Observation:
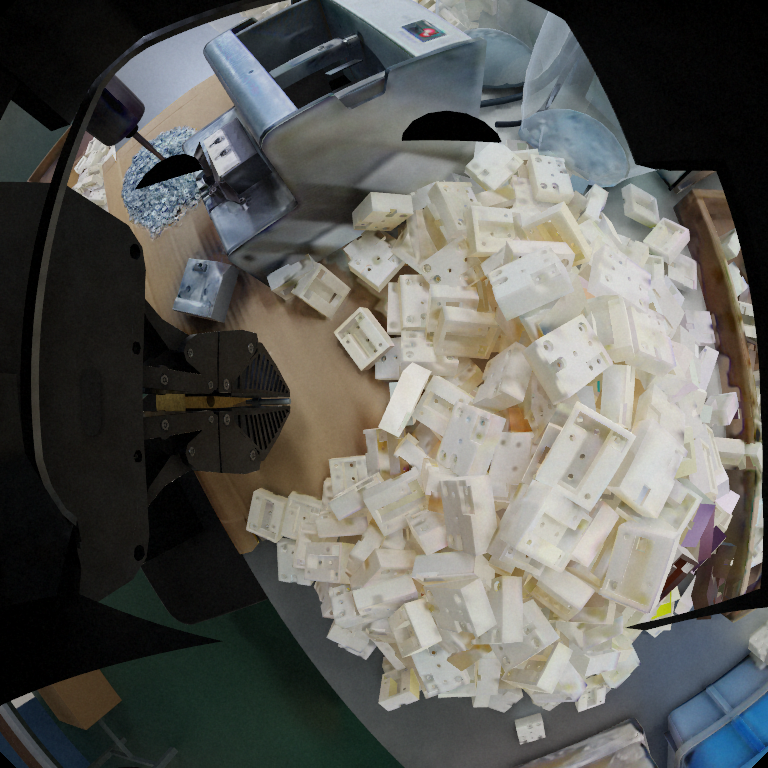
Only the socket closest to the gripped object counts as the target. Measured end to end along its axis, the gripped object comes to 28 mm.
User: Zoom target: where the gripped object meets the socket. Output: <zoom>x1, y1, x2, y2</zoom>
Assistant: <zoom>180, 340, 320, 480</zoom>
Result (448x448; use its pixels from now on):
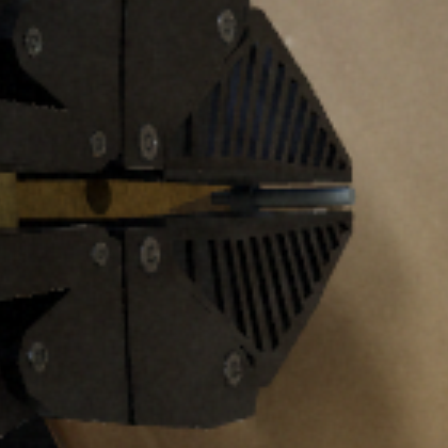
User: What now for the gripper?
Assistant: Swing the gripped object's tail end 6° up in the image, pivoting on its leading end. Move the gripped object 3.9 mm up in the image and 1.9 mm away from the camera. Then slide it straight in.
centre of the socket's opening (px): x=98, y=192
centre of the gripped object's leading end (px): x=213, y=198
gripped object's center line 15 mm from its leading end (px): x=285, y=197
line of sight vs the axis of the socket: 55°
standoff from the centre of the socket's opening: 27.3 mm
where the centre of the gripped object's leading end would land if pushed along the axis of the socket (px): x=95, y=213
